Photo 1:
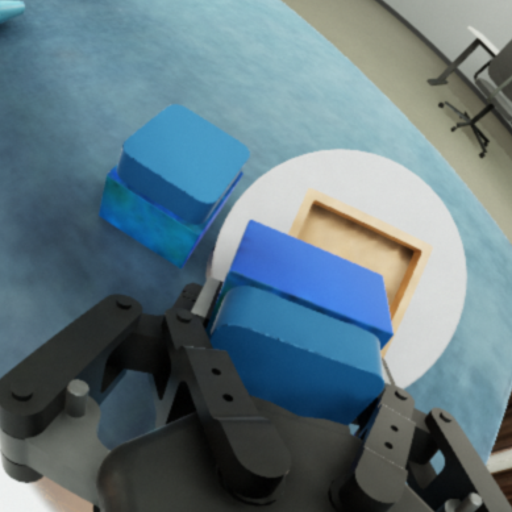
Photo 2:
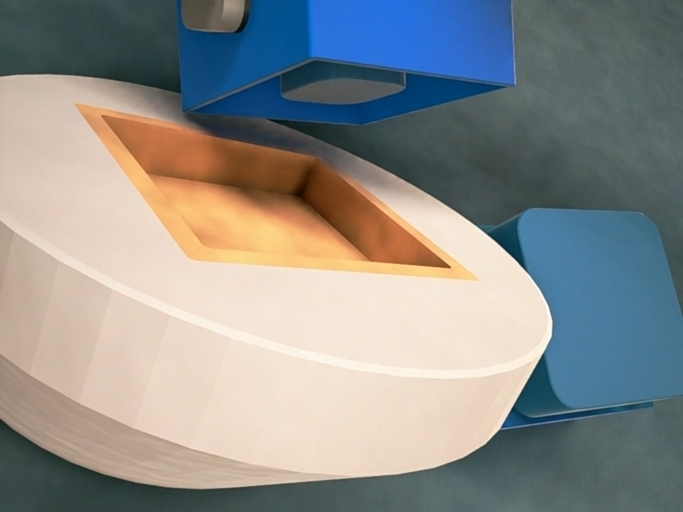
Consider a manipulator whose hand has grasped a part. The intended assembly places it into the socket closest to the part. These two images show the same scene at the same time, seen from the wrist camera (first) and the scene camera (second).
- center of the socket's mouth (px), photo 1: (345, 281)
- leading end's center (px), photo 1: (289, 300)
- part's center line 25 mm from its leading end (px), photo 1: (284, 338)
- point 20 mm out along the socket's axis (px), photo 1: (351, 284)
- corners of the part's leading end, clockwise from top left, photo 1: (249, 218), (384, 275), (321, 363), (207, 321)
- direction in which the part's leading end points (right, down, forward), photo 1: [0.06, -0.57, 0.82]
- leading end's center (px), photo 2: (343, 99)
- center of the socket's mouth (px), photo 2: (274, 190)
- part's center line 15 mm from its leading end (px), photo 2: (340, 41)
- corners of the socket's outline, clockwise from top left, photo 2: (99, 113), (315, 156), (453, 268), (204, 247)
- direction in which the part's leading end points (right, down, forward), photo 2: [0.05, 1.00, 0.02]
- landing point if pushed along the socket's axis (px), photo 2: (315, 172)
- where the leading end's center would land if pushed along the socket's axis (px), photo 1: (289, 295)

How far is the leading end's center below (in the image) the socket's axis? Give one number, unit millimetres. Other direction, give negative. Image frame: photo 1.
7.1

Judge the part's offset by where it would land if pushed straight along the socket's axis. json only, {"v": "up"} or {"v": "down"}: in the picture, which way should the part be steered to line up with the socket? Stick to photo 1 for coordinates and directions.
{"v": "up"}

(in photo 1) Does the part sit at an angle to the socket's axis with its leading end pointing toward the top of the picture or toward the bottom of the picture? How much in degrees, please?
31 degrees up

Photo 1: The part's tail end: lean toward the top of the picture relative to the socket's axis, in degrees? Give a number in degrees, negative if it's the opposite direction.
-31

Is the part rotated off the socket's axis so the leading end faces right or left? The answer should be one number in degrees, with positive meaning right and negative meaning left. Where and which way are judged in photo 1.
6

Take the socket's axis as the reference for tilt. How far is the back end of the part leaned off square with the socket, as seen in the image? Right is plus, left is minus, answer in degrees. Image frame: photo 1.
-6°

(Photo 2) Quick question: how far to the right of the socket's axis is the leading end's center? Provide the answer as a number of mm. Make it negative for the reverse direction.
7.9

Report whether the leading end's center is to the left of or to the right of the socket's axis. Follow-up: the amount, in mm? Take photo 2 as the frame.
7.9 mm right

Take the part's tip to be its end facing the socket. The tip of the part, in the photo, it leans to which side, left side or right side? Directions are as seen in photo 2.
right

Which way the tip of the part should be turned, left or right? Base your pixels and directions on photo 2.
It should be turned to the left.

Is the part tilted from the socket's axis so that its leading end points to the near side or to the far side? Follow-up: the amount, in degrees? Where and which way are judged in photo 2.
22 degrees to the near side

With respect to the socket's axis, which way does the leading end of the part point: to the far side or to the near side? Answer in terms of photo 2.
near side
